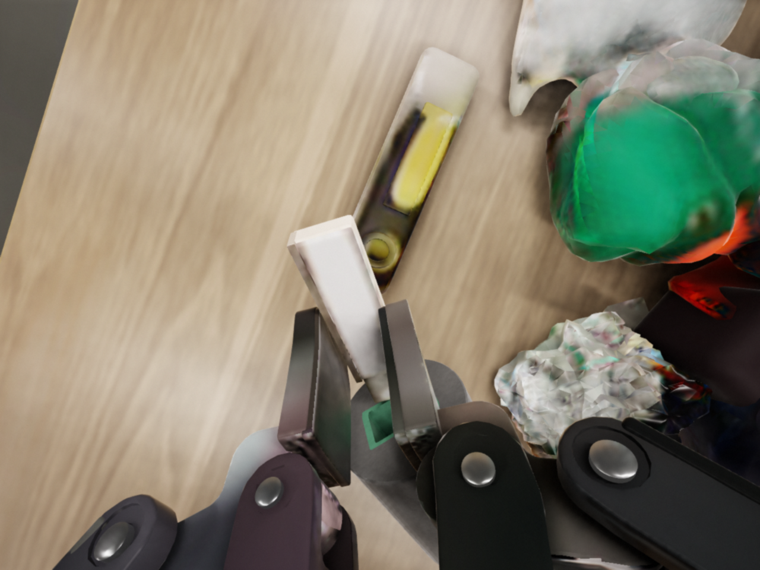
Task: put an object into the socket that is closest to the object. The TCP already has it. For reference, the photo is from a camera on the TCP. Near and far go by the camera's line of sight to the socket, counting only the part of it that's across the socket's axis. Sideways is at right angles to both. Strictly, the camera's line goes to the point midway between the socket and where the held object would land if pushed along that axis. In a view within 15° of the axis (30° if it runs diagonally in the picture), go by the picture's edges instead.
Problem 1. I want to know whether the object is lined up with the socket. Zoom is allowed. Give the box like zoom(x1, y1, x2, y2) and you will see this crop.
zoom(290, 250, 540, 500)
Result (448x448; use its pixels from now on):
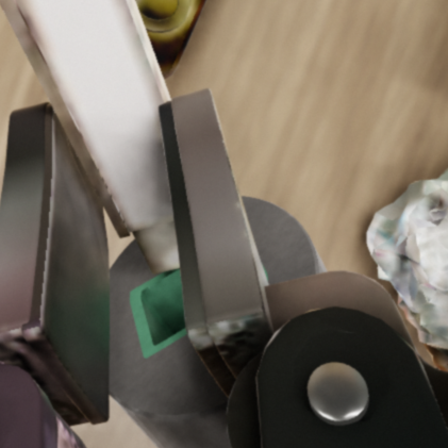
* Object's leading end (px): [183, 256]
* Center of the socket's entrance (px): [196, 289]
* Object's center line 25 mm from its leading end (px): [139, 155]
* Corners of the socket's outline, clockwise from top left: [139, 292], [234, 237], [259, 286], [153, 346]
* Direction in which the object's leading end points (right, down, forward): [0.28, 0.78, 0.57]
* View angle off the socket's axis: 44°
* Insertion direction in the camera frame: [0.44, 0.77, 0.46]
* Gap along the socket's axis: 1 mm
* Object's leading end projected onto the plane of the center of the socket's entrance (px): [186, 261]
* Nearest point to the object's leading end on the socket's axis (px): [193, 284]
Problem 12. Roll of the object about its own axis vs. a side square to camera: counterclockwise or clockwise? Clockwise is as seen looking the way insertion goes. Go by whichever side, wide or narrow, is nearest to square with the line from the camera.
Clockwise
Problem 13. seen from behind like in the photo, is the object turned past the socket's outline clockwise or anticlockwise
clockwise
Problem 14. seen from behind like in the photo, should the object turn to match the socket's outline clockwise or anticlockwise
anticlockwise
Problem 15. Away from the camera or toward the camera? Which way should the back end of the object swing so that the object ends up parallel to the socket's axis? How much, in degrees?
9° away
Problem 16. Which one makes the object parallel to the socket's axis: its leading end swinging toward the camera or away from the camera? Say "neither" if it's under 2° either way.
Toward
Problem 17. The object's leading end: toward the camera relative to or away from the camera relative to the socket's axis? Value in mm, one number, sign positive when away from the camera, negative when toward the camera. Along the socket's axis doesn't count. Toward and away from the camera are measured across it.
6
